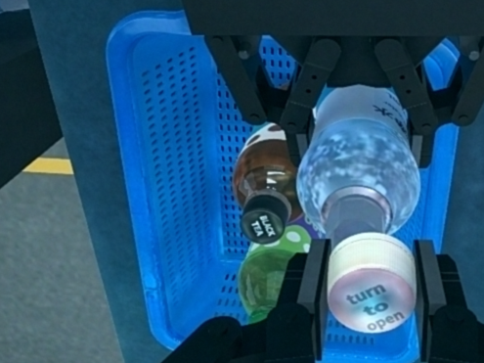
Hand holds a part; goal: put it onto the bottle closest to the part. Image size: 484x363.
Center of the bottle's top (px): (355, 242)
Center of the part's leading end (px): (371, 267)
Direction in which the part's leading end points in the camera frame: [0.02, -0.44, 0.90]
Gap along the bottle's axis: 28.8 mm
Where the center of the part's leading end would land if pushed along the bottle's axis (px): (371, 220)
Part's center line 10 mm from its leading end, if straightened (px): (371, 287)

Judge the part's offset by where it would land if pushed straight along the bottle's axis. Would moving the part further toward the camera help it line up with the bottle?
No

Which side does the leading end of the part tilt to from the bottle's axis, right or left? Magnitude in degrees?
0°

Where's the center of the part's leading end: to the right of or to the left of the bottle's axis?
Right

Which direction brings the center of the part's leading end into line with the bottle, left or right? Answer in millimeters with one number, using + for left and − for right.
6.5
